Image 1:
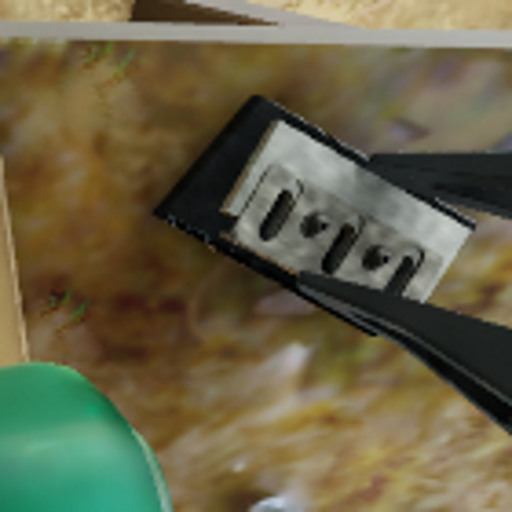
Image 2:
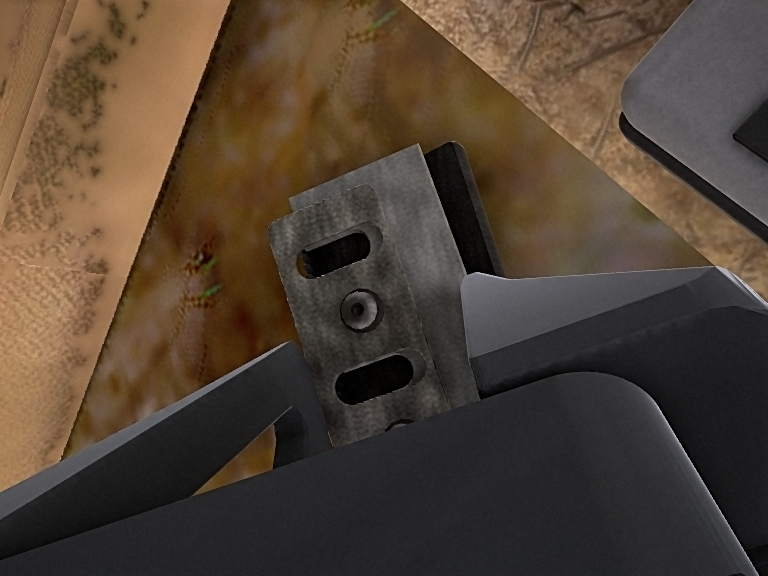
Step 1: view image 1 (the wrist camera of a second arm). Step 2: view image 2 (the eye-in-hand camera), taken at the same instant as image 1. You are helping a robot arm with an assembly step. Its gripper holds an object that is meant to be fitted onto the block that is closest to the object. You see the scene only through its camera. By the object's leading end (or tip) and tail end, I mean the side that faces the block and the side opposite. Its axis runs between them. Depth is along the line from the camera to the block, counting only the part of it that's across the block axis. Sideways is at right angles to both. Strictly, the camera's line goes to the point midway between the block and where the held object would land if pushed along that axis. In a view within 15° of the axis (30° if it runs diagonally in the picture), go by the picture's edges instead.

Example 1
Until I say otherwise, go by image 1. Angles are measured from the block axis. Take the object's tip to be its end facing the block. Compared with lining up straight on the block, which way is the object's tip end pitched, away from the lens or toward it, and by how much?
Toward the lens, 6°

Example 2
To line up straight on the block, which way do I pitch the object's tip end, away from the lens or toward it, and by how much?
Away from the lens, 6°

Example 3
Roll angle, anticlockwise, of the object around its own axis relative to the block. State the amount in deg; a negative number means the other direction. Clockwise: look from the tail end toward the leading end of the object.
+1

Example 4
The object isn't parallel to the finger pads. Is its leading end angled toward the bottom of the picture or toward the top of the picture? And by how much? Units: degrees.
Can't tell exactly from this view: somewhere between 9 deg up and 22 deg down. A closer look or another angle would help.

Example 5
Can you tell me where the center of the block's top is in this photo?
(318, 221)

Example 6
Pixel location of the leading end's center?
(337, 229)

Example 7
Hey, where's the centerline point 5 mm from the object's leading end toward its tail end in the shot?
(353, 231)

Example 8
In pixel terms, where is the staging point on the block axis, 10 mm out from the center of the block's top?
(340, 232)

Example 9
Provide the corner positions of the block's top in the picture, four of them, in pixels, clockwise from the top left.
(261, 97), (483, 220), (370, 333), (157, 222)

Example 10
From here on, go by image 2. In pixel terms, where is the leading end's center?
(405, 369)

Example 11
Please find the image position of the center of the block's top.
(423, 369)

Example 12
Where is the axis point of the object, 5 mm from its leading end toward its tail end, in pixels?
(400, 369)

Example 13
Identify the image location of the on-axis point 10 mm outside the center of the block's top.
(399, 370)

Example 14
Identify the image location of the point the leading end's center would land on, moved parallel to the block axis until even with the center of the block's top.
(425, 368)

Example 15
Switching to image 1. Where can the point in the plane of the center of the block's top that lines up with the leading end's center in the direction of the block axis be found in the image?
(319, 220)
